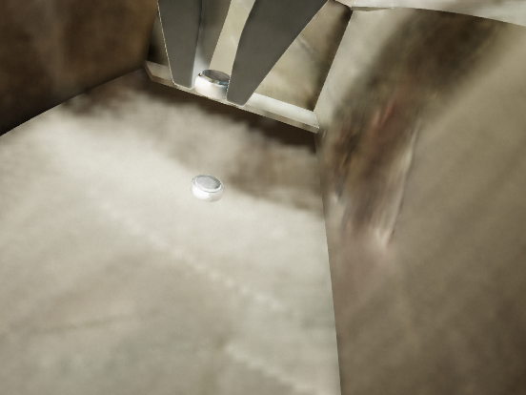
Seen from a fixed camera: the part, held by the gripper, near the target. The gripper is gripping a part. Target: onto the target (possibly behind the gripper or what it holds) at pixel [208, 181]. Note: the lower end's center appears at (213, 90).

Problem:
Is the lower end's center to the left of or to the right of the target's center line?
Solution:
left

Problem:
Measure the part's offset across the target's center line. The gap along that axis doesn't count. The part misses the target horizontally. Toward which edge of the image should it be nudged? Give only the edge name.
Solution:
right

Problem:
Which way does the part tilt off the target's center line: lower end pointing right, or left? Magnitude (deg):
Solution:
1° left
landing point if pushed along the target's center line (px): (191, 188)

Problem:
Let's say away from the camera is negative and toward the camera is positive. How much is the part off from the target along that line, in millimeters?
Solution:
+5.0 mm

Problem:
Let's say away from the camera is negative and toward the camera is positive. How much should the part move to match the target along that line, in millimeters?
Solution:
-5.0 mm
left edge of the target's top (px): (192, 177)

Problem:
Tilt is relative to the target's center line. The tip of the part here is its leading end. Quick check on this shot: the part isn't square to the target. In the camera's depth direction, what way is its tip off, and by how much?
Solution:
Away from the camera, 4°

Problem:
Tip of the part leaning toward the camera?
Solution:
No
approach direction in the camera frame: [-0.35, 0.84, 0.40]
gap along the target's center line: 24.6 mm
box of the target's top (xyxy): [192, 171, 224, 191]
